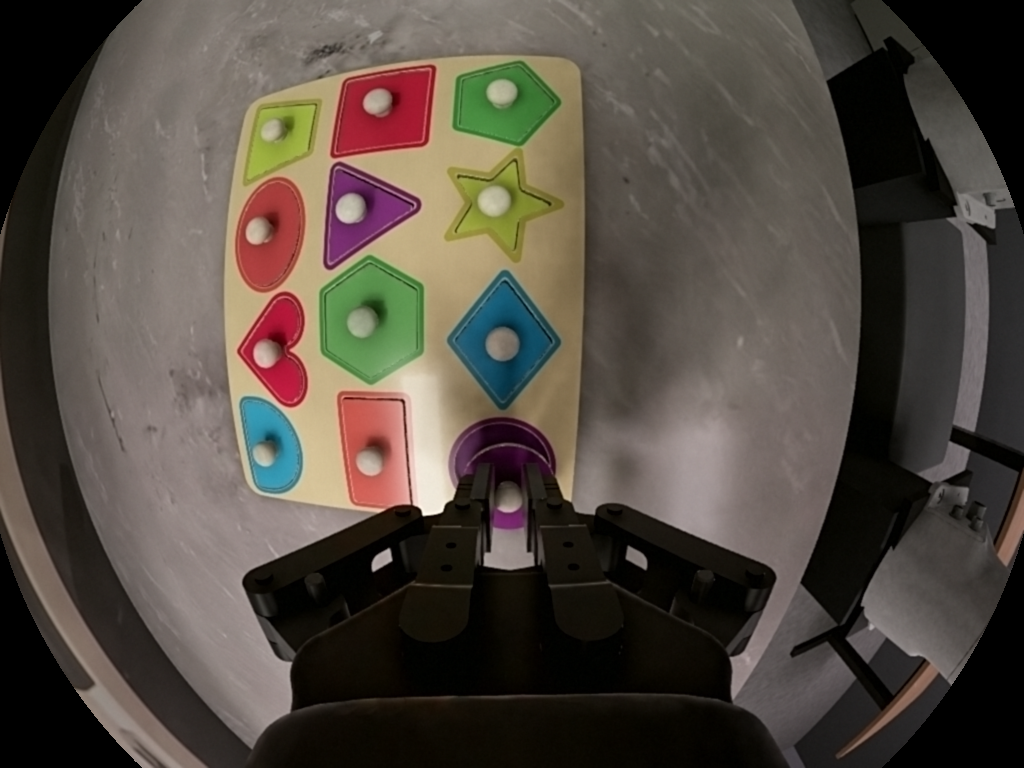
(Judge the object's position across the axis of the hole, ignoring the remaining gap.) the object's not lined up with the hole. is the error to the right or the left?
to the right

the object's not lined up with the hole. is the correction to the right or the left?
to the left

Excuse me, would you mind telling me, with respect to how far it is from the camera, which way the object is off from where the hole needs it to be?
Too far from the camera
